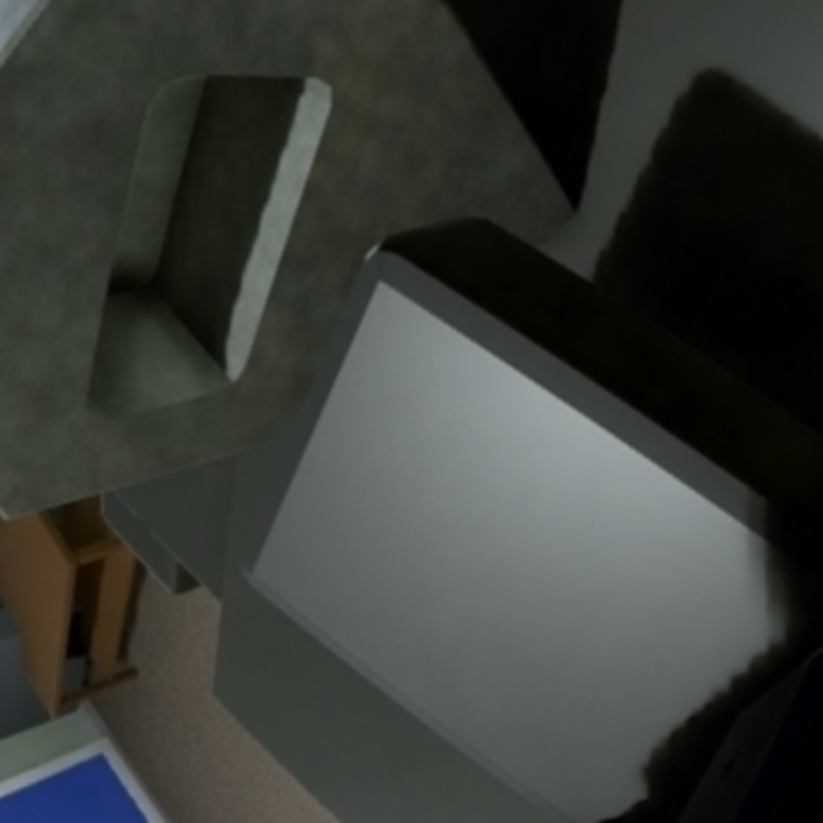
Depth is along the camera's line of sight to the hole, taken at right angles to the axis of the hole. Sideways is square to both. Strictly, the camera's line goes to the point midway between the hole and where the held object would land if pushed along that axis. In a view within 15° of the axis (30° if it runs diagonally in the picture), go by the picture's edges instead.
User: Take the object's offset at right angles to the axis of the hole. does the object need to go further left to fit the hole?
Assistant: yes
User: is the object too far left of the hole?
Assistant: no
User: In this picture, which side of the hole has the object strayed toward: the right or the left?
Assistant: It has strayed toward the right.
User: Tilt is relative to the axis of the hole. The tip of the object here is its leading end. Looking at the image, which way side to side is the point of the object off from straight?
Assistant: Left
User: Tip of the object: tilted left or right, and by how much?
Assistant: Left by 9°
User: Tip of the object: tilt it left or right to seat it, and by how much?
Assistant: Right by 9°
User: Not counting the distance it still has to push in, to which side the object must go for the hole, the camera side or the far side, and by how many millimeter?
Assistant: To the camera side, 9.6 mm.
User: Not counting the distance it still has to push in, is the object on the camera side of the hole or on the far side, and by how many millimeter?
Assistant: On the far side, 9.6 mm.
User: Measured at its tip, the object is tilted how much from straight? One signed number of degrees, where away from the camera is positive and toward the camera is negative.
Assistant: -10°
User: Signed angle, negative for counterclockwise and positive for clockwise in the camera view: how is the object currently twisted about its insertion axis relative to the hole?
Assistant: 5°
